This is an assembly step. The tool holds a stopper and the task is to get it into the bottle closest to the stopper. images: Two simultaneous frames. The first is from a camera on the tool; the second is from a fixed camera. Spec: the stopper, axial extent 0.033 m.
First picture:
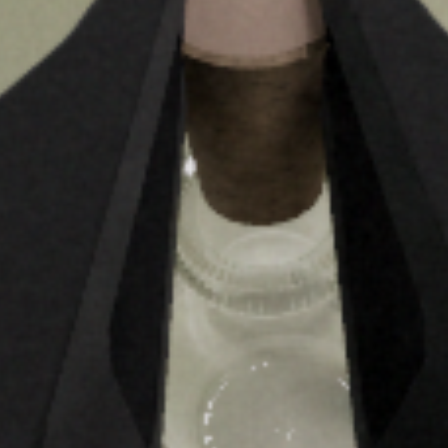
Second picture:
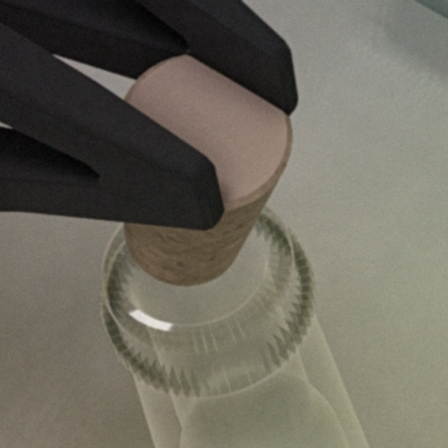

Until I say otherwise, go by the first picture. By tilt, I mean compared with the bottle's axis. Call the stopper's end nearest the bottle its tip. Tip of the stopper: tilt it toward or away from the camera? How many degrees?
Away, 20°
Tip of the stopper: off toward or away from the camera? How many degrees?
Toward, 20°
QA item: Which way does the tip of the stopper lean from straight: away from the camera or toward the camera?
The tip leans 20° toward the camera.
